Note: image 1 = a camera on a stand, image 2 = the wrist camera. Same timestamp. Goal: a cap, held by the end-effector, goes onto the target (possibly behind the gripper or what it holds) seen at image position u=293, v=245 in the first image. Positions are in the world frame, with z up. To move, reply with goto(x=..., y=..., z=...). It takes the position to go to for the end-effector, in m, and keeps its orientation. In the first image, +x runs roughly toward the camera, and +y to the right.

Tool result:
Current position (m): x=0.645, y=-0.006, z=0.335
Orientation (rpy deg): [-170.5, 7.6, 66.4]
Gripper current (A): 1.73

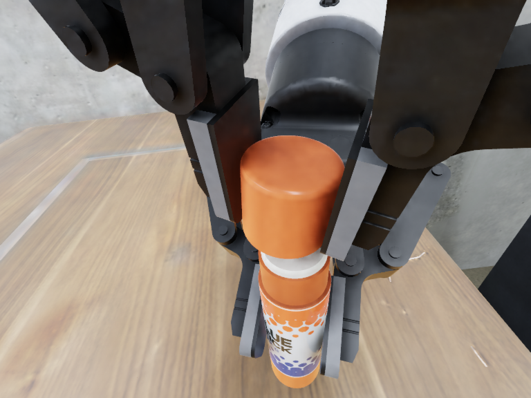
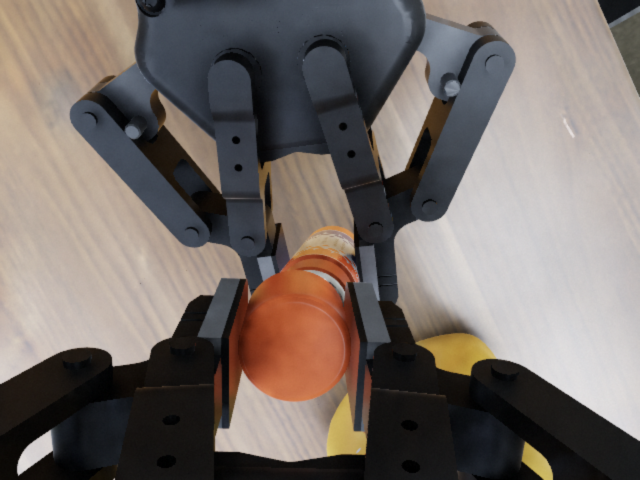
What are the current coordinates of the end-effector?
x=0.645, y=-0.006, z=0.335
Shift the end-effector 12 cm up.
goto(x=0.645, y=-0.006, z=0.455)
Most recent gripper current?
1.73 A
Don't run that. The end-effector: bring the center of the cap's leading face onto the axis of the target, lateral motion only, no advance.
goto(x=0.646, y=-0.004, z=0.335)
